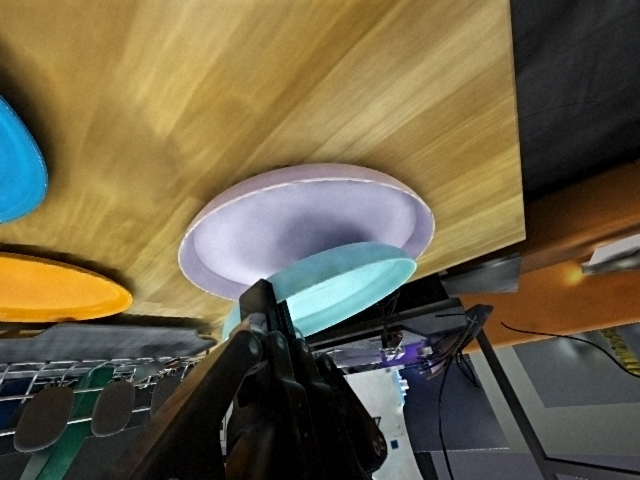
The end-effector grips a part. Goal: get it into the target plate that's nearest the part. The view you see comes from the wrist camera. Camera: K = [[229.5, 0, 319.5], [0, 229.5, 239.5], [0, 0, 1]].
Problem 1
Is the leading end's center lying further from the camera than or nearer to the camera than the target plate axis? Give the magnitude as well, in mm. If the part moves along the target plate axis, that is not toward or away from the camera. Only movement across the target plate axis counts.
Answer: Can't tell exactly from this view: probably between 9.0 mm nearer and 2.0 mm further. I'd look again from closer, or from another side.
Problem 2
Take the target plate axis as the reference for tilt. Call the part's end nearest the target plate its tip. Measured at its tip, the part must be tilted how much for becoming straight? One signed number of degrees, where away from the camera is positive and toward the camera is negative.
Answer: +2°
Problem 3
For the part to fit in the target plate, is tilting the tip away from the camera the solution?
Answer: Yes
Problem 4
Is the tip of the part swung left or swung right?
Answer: It's swung left.
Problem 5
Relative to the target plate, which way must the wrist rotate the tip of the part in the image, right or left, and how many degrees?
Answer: Right, 13 degrees
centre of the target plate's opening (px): (313, 266)
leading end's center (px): (317, 290)
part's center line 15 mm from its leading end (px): (323, 304)
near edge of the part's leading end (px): (313, 253)
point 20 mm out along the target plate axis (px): (316, 284)
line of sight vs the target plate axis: 65°
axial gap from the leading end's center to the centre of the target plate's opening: 25.3 mm
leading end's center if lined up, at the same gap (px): (317, 290)
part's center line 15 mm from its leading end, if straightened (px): (320, 305)
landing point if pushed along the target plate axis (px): (314, 266)
